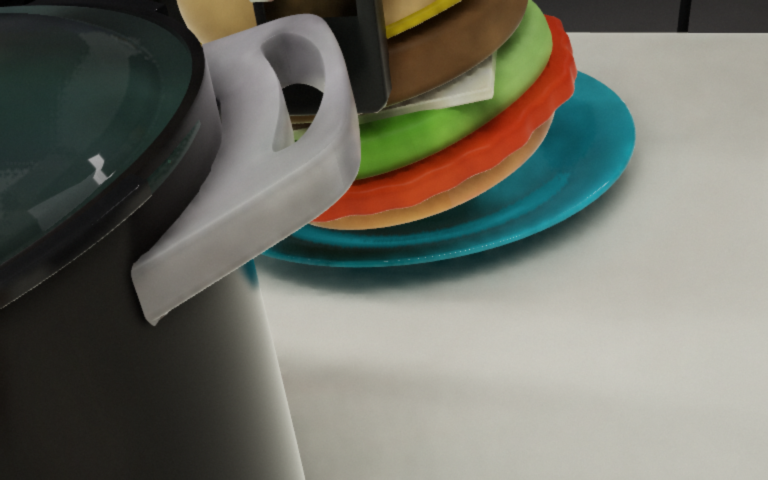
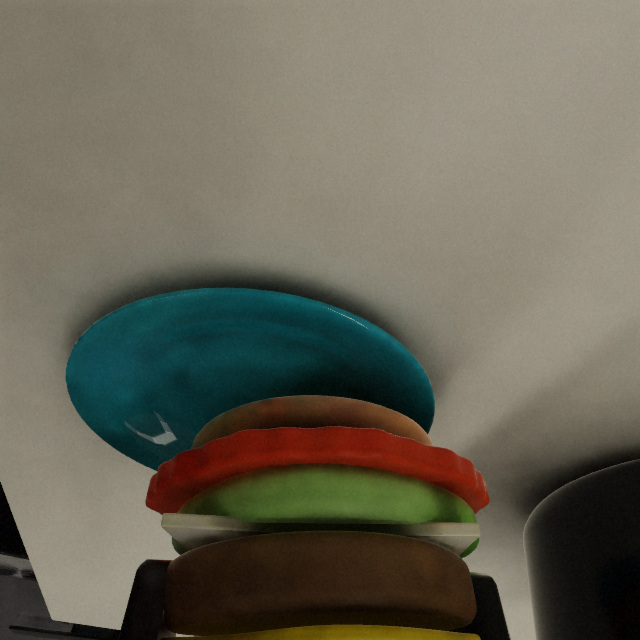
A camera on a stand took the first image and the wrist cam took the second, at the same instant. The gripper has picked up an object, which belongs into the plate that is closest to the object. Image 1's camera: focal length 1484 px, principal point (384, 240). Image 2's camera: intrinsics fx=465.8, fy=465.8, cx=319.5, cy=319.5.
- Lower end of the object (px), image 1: (414, 151)
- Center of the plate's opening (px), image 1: (415, 151)
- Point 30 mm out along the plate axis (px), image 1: (391, 28)
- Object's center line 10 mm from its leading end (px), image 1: (400, 112)
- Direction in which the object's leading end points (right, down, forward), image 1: [0.30, 0.80, 0.53]
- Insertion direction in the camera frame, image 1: [0.18, 0.86, 0.48]
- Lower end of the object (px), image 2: (312, 444)
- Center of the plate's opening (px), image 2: (257, 417)
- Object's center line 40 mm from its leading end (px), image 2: (311, 626)
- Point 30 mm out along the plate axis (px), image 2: (235, 529)
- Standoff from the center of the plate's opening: 8 mm
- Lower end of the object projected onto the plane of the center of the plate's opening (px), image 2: (315, 417)
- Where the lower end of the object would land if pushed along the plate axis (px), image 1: (420, 184)

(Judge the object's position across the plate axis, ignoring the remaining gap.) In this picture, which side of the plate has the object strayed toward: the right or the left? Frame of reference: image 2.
It has strayed toward the right.

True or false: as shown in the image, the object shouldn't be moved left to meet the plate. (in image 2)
False

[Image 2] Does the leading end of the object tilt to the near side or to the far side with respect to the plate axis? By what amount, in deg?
Near side, 6 degrees

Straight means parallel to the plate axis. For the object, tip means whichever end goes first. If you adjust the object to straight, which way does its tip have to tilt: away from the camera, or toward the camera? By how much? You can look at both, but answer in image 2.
Away from the camera, 6 degrees

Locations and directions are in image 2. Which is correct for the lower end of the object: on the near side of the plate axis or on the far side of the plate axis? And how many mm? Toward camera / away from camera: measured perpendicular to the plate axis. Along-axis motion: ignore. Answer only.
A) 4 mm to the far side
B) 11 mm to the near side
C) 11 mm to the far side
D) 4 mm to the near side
D

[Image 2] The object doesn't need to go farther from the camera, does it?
Yes, it does.

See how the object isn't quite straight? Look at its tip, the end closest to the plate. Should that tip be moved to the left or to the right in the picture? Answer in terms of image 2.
Right

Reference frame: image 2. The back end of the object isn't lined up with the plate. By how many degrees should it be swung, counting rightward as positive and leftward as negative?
-5°
